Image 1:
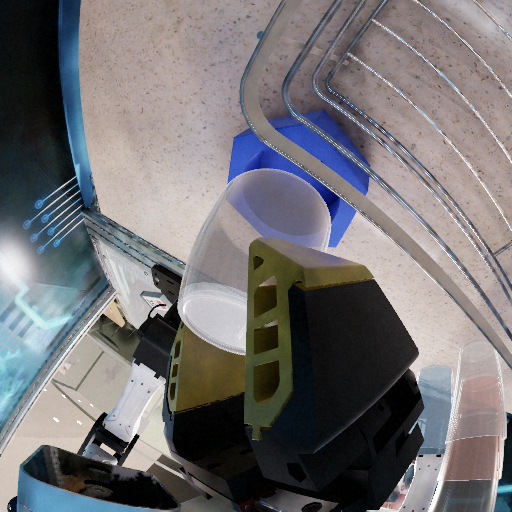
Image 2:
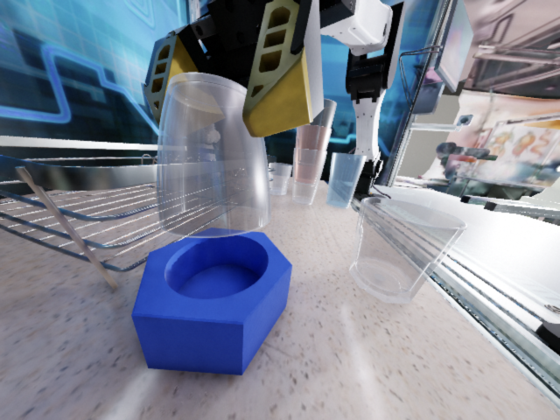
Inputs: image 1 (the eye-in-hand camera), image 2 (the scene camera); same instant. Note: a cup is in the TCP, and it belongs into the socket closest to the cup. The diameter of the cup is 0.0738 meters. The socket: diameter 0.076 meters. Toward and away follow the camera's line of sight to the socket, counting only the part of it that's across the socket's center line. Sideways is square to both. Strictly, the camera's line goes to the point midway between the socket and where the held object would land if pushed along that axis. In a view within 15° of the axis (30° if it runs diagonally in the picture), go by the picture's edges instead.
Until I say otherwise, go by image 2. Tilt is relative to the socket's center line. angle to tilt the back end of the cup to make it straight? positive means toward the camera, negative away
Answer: +7°
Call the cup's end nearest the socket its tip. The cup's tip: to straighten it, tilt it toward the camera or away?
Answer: Away, by 7°.
